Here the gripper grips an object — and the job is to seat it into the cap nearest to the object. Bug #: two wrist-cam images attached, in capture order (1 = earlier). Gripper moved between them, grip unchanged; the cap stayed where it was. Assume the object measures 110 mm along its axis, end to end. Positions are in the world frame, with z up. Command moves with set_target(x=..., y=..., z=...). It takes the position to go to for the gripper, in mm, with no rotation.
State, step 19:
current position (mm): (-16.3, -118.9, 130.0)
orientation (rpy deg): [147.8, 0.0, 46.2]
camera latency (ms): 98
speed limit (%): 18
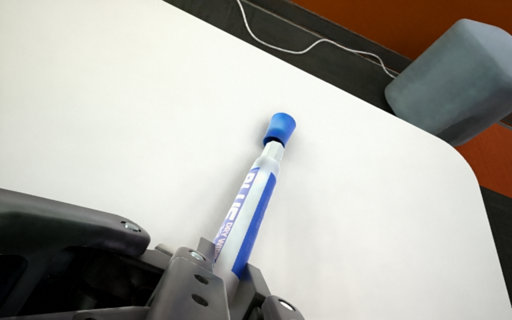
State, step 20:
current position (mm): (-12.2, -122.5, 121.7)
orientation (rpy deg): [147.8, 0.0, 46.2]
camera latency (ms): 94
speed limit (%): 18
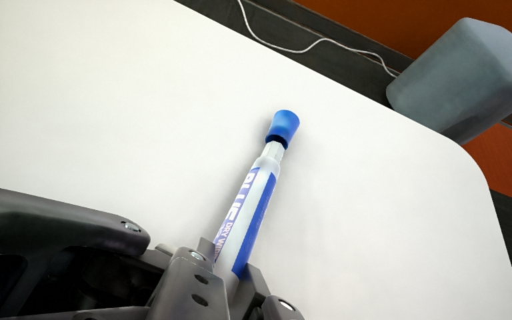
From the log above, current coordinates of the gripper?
(-12.2, -122.5, 121.7)
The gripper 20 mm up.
set_target(x=-12.2, y=-122.5, z=141.7)
